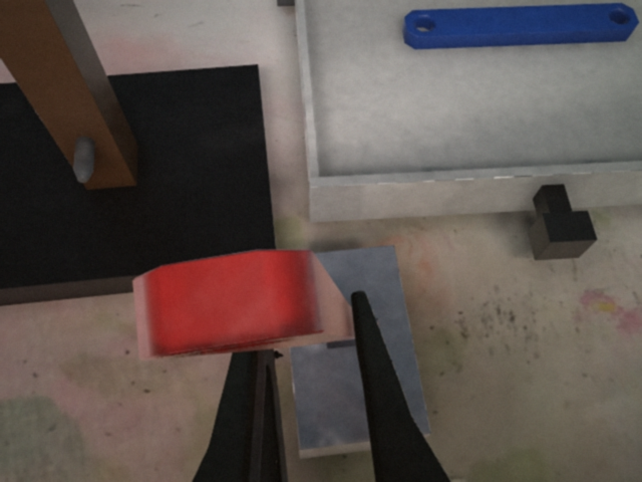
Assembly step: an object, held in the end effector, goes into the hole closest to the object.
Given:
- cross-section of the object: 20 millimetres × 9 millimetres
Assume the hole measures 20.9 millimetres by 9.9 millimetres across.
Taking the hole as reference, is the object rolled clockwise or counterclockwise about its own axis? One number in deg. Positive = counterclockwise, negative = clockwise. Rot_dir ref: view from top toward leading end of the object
1.1

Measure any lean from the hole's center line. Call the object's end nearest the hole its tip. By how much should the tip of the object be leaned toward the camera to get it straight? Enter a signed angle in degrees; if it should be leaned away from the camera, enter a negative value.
17.4°

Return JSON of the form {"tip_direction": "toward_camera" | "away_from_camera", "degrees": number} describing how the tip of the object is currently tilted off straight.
{"tip_direction": "away_from_camera", "degrees": 17.4}

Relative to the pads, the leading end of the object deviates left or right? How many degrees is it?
0.2 deg right

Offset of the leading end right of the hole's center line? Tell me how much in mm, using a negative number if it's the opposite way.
-8.4

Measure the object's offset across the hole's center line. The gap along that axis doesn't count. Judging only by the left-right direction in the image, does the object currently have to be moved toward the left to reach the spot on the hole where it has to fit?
No

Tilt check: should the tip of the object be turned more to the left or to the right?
left

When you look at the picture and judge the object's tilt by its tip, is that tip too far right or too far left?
The tip is too far right.

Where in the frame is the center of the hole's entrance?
[353, 333]

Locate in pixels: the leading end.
[330, 329]

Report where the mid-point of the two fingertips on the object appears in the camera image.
[306, 311]

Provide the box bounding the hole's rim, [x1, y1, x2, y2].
[323, 317, 382, 349]

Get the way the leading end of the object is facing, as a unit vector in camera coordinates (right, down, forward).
[0.09, 0.17, 0.98]

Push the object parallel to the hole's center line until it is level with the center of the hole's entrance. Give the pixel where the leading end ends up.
[330, 332]
